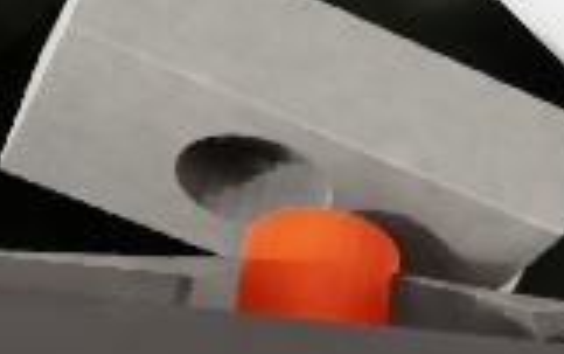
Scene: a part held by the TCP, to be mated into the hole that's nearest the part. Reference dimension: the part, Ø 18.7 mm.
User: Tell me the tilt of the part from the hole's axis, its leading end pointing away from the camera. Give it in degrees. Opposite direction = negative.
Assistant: 1
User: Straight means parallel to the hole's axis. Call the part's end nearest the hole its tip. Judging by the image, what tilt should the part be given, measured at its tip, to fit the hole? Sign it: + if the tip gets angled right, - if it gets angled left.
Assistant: 3°
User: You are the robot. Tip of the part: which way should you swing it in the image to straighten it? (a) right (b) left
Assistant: a
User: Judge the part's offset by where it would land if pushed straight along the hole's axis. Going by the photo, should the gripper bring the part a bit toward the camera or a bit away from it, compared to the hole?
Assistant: A bit toward the camera, 2.0 mm.
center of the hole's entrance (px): (253, 184)
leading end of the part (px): (321, 251)
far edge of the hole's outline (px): (244, 226)
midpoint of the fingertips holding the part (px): (308, 319)
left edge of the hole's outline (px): (173, 164)
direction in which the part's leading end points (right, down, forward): [0.10, -0.81, 0.57]
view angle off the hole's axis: 57°
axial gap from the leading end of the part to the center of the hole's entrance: 5.7 mm
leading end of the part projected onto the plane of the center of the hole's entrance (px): (330, 212)
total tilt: 3°
